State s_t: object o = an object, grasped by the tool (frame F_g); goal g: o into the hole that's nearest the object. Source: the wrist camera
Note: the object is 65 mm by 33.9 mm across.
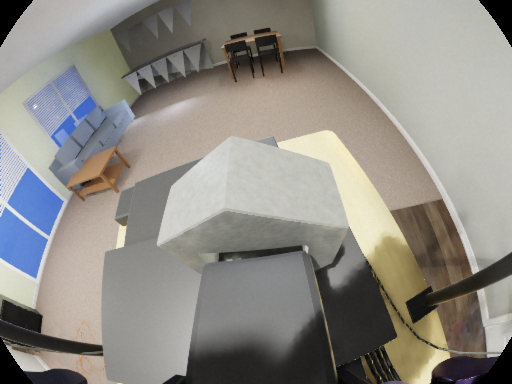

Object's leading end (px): (258, 270)
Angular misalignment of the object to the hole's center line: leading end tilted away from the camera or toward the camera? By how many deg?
Away, 19.8°
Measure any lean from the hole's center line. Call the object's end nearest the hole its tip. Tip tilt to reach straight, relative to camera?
19.8° toward the camera.
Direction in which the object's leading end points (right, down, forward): [-0.02, -0.54, 0.84]
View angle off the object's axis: 54.9°
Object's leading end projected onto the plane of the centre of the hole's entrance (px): (258, 260)
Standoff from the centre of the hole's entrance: 6.7 mm
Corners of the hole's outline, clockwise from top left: (196, 253), (308, 244), (306, 262), (216, 269)
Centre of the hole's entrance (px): (255, 260)
